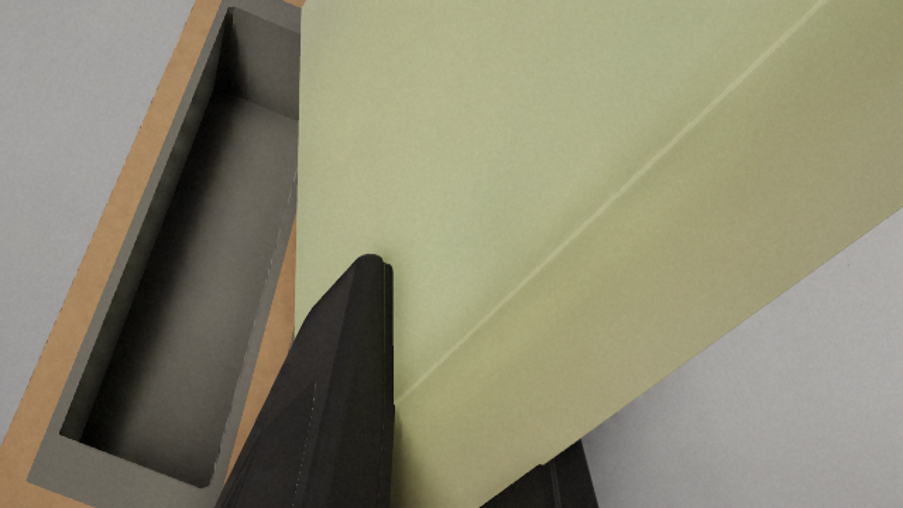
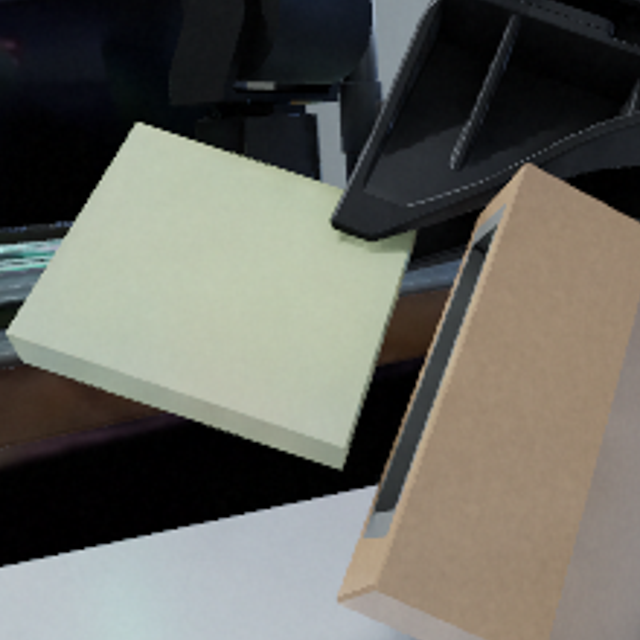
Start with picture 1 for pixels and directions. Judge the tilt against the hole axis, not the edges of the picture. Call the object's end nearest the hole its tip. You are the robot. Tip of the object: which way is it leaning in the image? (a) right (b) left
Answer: b
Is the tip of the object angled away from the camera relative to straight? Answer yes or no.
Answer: no
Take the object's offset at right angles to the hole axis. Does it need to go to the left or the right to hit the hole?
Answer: left
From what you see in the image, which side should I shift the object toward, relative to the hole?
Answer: The left
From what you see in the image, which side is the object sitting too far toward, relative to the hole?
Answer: The right
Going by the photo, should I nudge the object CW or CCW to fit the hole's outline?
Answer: Nudge it 9.8° CW.
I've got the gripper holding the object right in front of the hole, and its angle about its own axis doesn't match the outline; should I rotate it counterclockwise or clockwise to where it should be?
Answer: Rotate it 9.8° clockwise.
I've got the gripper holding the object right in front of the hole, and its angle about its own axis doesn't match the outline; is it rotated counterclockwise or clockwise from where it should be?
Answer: It's rotated 9.8° counterclockwise from where it should be.
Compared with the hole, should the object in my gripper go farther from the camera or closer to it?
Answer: It should go farther from the camera.
